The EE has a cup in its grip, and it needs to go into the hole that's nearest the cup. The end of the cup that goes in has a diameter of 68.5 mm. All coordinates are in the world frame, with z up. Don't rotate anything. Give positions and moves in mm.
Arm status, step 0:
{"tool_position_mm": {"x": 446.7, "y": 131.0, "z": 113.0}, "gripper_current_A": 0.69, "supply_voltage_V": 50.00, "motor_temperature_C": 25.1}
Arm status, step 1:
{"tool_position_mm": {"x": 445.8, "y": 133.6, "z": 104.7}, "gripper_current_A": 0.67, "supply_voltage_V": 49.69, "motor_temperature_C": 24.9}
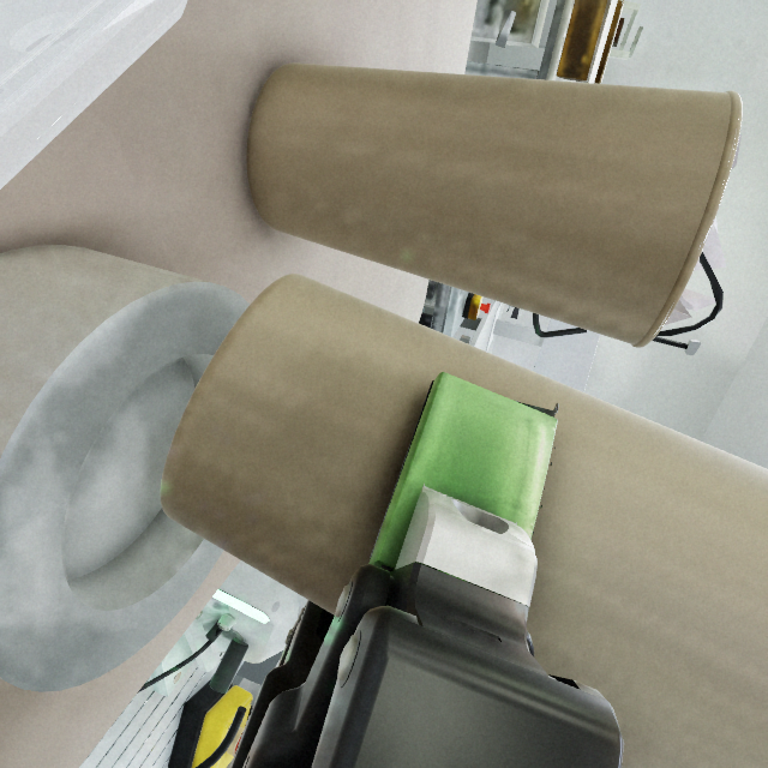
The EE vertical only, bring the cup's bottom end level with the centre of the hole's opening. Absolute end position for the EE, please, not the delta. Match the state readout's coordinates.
{"x": 445.8, "y": 133.6, "z": 90.4}
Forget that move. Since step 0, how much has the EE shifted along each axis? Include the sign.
{"x": -0.9, "y": 2.6, "z": -8.3}
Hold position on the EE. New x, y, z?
{"x": 445.8, "y": 133.6, "z": 104.7}
